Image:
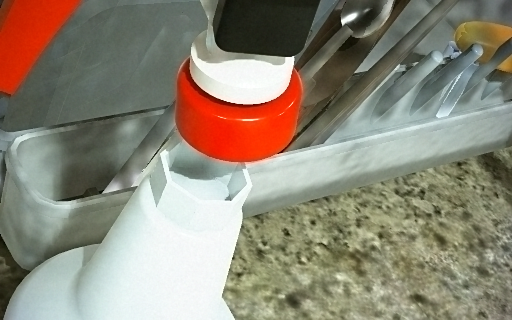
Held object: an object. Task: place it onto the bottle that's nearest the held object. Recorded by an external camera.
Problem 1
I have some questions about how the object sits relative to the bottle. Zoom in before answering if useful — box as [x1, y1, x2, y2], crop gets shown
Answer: [120, 20, 340, 240]
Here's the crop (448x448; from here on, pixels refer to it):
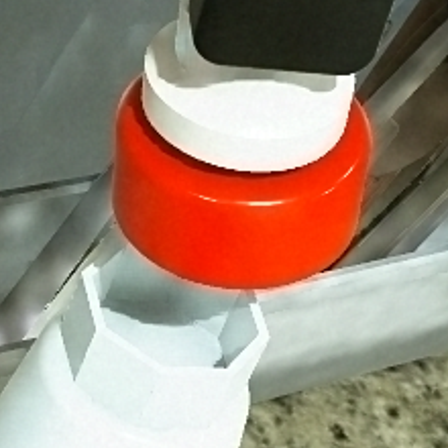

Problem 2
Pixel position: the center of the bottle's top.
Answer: (176, 305)

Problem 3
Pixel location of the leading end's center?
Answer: (235, 200)

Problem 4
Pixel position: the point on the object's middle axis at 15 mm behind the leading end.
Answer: (246, 115)

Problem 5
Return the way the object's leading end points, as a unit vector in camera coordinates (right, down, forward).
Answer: [-0.10, 0.69, 0.71]

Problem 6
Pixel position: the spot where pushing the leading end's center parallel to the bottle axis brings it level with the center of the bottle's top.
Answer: (188, 303)

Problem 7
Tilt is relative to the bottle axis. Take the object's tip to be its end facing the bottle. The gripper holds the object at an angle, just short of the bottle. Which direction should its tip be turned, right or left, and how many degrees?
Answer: Left, 13 degrees

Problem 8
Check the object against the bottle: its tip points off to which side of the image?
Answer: Right

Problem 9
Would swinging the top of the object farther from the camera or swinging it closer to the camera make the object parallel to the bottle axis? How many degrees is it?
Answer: 6 deg farther

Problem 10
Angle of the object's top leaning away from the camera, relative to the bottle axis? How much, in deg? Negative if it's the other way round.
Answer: -6

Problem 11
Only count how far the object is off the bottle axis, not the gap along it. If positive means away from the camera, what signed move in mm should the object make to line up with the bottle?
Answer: -1 mm

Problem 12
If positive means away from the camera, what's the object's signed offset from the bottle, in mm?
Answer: +1 mm

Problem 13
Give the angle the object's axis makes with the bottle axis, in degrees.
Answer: 14
